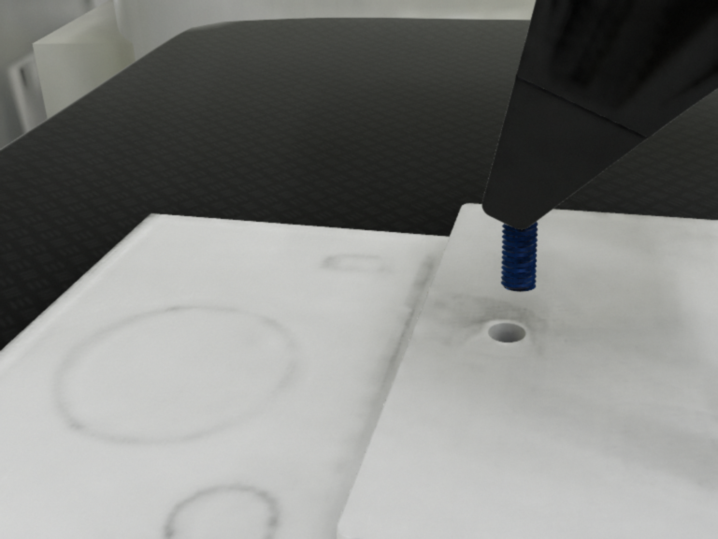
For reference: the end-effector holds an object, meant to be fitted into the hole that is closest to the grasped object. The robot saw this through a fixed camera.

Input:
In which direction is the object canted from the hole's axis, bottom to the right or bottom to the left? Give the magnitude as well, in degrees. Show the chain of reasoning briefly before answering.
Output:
Bottom at (518, 285)
10 mm back along its center line: (519, 245)
If it were straight, that would be at (520, 247)
The difference has a component of 0.9 px to the left
At about 4.39 px/mm, that's 0.9 / 4.39 = 0.2 mm
Its top leans asin(0.2 / 10) = 1° that way, so its bottom points to the right
So: Right, 1°

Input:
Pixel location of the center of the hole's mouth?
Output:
(506, 332)

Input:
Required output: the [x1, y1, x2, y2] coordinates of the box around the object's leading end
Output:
[500, 279, 536, 292]

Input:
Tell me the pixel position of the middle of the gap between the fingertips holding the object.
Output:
(509, 210)

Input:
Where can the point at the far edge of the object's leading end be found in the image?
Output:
(518, 279)

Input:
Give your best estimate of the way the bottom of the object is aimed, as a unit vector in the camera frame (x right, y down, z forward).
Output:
[0.04, 0.94, 0.35]

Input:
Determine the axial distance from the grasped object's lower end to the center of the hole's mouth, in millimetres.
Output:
12.9 mm

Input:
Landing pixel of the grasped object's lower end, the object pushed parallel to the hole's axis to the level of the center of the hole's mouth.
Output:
(516, 332)
